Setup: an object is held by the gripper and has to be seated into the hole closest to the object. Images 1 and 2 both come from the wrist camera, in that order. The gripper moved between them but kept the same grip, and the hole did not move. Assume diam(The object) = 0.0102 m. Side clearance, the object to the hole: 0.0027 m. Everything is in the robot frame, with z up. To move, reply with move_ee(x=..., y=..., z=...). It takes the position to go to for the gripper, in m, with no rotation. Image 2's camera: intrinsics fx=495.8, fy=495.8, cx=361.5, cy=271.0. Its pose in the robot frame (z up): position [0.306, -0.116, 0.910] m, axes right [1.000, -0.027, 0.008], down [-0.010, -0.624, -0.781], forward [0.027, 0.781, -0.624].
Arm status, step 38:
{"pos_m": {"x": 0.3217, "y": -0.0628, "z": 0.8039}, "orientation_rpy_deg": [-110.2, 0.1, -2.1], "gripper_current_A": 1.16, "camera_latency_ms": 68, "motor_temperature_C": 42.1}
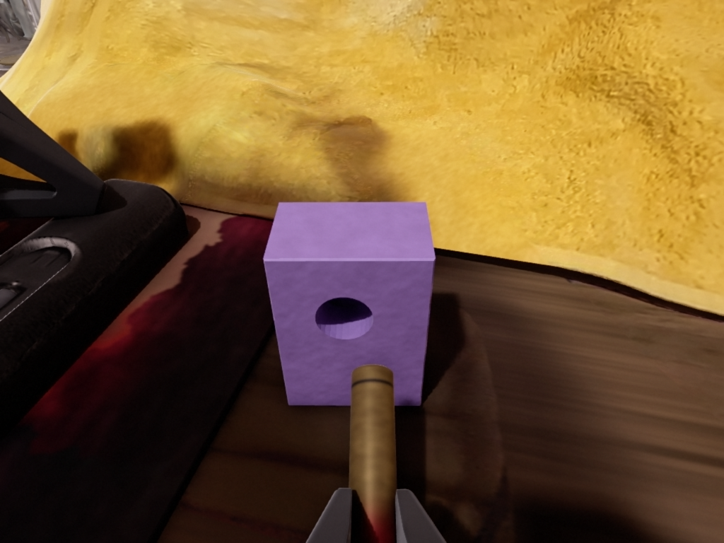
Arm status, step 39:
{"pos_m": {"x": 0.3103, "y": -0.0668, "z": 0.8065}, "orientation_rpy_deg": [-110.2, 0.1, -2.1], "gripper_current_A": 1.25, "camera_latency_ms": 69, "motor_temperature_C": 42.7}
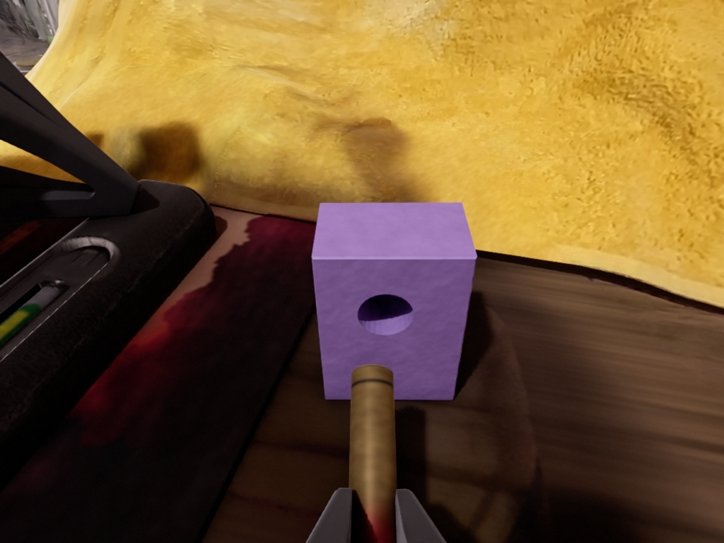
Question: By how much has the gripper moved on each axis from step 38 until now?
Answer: {"x": -0.0114, "y": -0.0040, "z": 0.0026}

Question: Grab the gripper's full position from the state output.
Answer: {"x": 0.3103, "y": -0.0668, "z": 0.8065}
